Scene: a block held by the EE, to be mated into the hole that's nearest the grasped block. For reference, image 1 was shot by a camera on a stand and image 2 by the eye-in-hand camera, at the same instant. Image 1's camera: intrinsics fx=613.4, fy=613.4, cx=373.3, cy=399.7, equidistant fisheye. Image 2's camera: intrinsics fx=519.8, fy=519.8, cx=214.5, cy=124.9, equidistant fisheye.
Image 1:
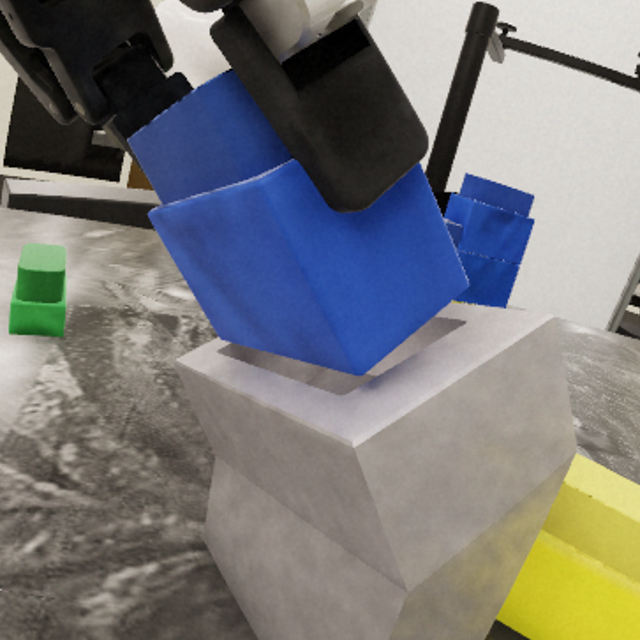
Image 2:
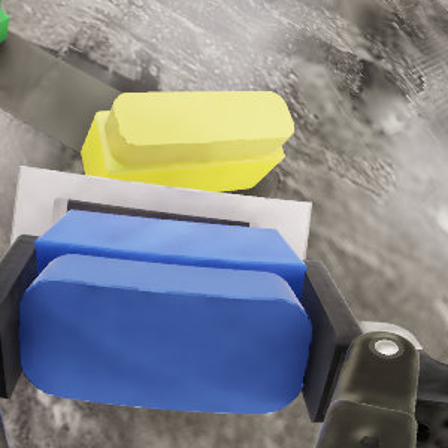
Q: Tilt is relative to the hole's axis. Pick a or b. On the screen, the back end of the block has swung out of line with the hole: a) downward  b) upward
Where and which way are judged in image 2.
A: a
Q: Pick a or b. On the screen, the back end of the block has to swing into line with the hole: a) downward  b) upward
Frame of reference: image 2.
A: b
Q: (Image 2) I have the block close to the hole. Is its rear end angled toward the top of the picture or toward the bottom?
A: Bottom
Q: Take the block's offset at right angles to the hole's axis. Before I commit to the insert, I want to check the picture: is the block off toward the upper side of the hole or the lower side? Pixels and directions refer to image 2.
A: It's off toward the lower side in the picture.
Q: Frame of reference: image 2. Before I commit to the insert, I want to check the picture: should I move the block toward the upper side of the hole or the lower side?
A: Move it toward the upper side in the picture.
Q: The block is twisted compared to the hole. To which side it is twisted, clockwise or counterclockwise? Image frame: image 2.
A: Counterclockwise
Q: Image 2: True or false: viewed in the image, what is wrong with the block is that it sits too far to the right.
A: True
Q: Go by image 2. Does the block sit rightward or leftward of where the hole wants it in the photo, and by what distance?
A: Rightward, 6.1 mm
